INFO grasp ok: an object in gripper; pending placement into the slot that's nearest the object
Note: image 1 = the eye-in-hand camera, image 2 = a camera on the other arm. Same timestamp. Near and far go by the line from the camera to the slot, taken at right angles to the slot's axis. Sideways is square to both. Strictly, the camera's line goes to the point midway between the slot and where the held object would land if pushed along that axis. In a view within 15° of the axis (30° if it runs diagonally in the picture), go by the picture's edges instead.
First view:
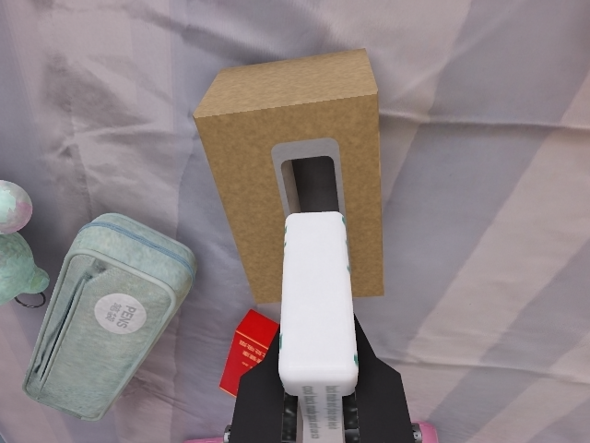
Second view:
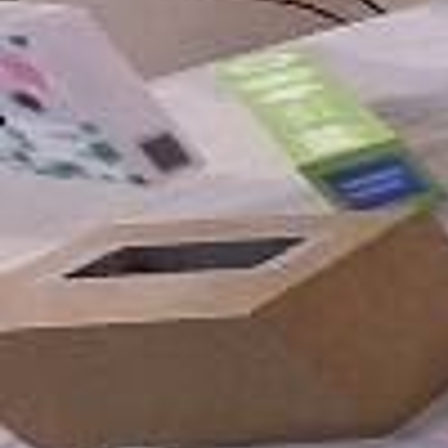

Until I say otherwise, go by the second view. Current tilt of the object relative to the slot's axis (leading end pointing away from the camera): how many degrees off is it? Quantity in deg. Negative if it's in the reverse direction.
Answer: 6.9
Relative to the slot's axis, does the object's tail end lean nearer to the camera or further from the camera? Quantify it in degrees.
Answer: Nearer, 6.9°
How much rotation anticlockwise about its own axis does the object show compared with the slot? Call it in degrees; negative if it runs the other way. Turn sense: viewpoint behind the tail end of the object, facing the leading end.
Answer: -4.7
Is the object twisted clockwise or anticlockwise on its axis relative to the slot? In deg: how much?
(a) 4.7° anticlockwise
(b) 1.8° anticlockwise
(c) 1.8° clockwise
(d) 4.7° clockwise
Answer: d
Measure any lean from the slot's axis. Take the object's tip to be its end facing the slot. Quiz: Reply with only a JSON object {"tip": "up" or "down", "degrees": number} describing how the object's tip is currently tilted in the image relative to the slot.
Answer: {"tip": "down", "degrees": 5.7}
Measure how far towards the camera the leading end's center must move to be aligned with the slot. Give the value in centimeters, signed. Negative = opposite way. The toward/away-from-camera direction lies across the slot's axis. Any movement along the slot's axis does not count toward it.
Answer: 0.4
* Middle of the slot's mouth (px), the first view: [315, 219]
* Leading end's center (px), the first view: [318, 265]
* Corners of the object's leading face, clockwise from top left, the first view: [286, 210], [342, 208], [341, 305], [299, 306]
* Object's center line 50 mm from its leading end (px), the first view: [322, 416]
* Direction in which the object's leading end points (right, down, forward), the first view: [0.02, -0.73, 0.68]
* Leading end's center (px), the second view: [83, 168]
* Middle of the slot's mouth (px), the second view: [187, 257]
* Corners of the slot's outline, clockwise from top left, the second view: [54, 280], [120, 246], [312, 235], [256, 268]
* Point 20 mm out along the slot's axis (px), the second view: [127, 202]
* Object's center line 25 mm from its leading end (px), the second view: [13, 90]
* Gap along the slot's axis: 3.1 cm
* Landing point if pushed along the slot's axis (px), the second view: [178, 255]
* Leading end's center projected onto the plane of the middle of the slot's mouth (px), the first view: [318, 211]
